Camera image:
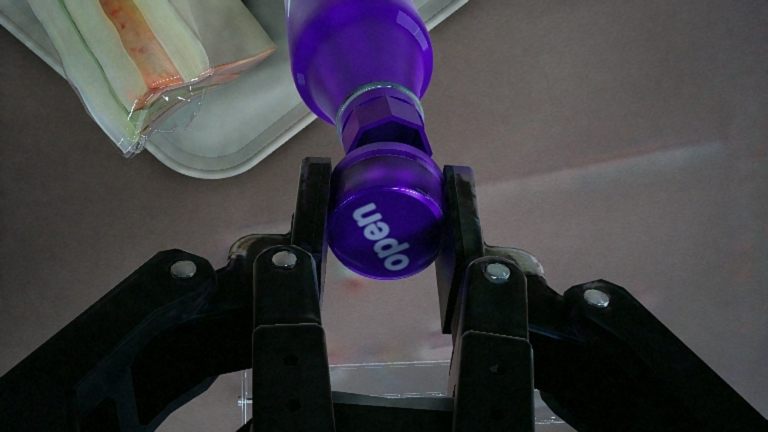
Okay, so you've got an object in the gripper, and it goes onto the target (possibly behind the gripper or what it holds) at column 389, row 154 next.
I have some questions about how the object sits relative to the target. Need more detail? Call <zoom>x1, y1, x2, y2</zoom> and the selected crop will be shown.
<zoom>270, 50, 490, 270</zoom>
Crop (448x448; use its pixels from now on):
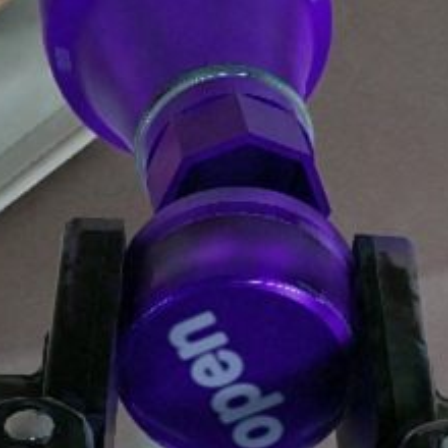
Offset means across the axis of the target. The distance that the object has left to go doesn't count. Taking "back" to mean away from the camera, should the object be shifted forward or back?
back
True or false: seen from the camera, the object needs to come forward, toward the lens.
False
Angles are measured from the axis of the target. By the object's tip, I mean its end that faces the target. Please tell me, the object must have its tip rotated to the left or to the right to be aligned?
To the left.
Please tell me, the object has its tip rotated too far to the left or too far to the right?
Too far to the right.
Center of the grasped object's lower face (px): (238, 292)
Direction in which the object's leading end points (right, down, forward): [0.01, -0.58, 0.82]
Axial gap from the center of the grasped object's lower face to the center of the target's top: 24.1 mm
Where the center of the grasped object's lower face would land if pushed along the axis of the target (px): (212, 194)
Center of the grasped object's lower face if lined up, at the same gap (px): (272, 312)
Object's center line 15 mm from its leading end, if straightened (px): (257, 365)
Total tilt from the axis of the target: 8.7°
